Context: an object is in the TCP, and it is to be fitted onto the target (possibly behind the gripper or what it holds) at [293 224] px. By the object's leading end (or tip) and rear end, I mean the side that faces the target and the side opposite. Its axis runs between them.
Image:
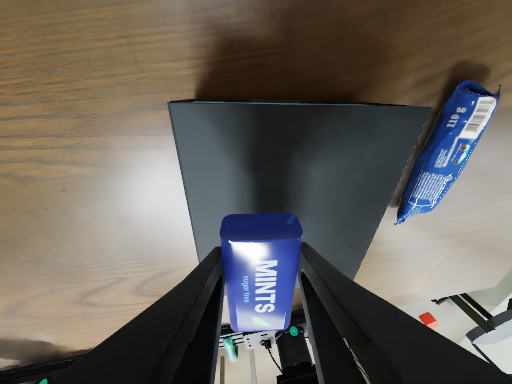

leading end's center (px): [259, 262]
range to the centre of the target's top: 17.3 cm
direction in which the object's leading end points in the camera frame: [-0.04, -0.45, 0.89]
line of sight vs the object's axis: 48°
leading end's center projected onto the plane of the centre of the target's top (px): [251, 217]
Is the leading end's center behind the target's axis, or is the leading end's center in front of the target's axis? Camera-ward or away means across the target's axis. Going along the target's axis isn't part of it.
in front
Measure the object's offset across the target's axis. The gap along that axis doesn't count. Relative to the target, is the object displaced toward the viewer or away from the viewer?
Toward the viewer
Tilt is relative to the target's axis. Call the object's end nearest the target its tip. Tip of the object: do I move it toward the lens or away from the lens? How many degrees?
Toward the lens, 4°
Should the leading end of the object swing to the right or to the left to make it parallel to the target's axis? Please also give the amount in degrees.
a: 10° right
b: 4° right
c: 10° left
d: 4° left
d
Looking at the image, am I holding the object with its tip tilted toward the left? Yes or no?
No
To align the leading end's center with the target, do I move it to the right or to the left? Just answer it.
right
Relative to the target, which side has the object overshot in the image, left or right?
Left
